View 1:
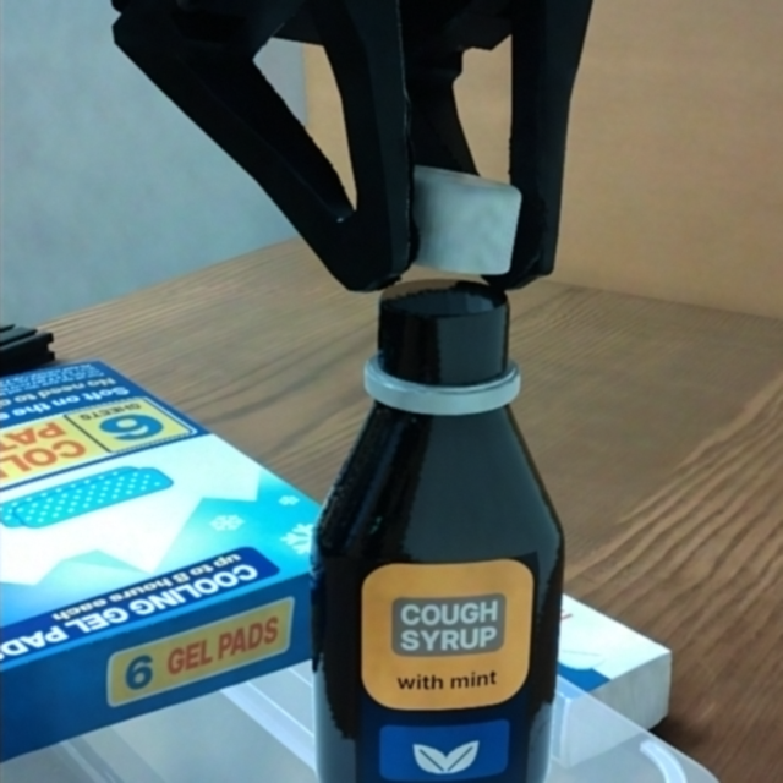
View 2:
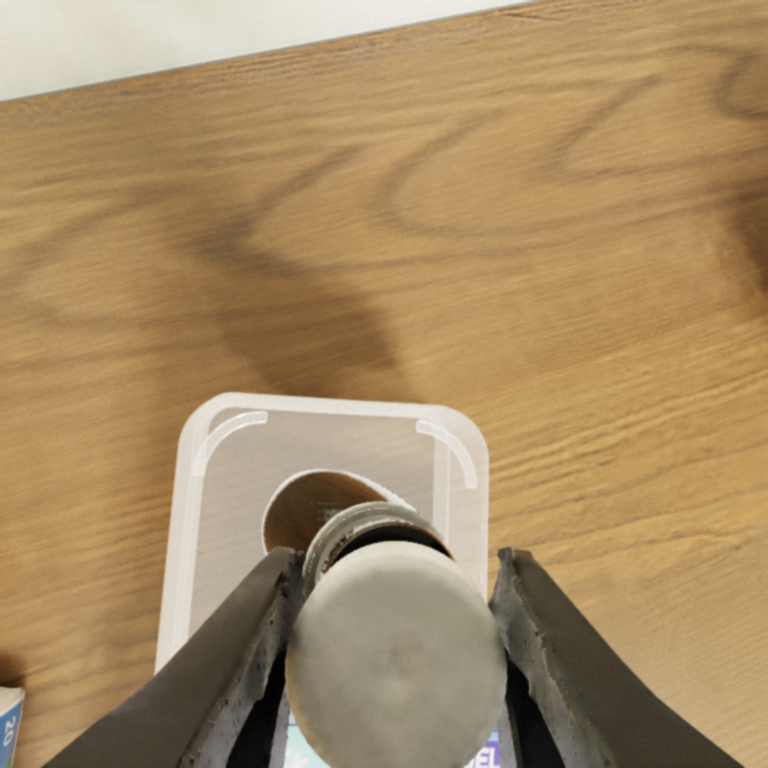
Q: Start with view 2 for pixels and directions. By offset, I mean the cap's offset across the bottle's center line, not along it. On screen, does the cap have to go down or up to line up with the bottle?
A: Up

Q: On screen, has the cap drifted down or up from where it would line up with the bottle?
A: Down

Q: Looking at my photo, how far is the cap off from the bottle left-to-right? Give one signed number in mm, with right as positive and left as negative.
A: -0.6 mm

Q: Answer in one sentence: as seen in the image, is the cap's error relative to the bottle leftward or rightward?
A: Its error is leftward.

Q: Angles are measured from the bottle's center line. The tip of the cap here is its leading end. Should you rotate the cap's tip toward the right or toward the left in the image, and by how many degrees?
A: Toward the left, 11°
